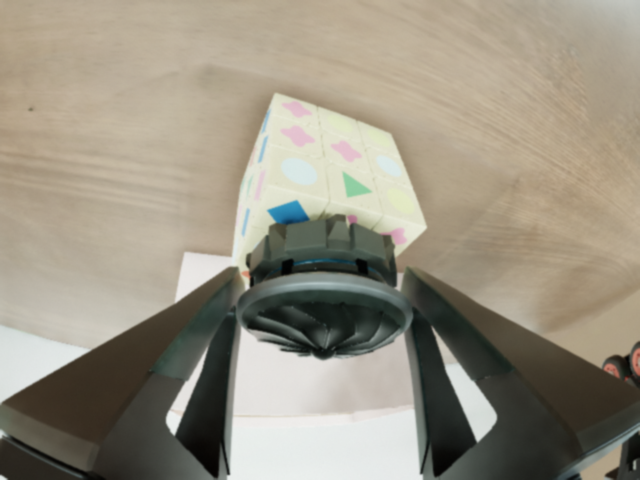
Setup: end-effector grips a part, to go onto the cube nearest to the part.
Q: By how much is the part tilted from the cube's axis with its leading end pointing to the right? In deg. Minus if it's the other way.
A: 4
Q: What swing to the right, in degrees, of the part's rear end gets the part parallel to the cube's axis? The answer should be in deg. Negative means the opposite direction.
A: 4
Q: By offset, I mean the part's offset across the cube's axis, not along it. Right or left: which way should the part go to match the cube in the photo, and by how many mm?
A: Left, 0.7 mm
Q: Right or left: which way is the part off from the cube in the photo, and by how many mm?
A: Right, 0.7 mm
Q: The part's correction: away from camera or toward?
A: Away from the camera.
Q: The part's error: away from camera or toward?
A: Toward the camera.
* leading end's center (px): (322, 262)
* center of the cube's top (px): (320, 258)
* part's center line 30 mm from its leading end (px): (324, 350)
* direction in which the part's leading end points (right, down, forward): [-0.01, -0.81, 0.59]
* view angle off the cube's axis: 57°
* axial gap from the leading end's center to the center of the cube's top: 5.8 mm
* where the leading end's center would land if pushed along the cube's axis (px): (321, 247)
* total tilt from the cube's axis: 4°
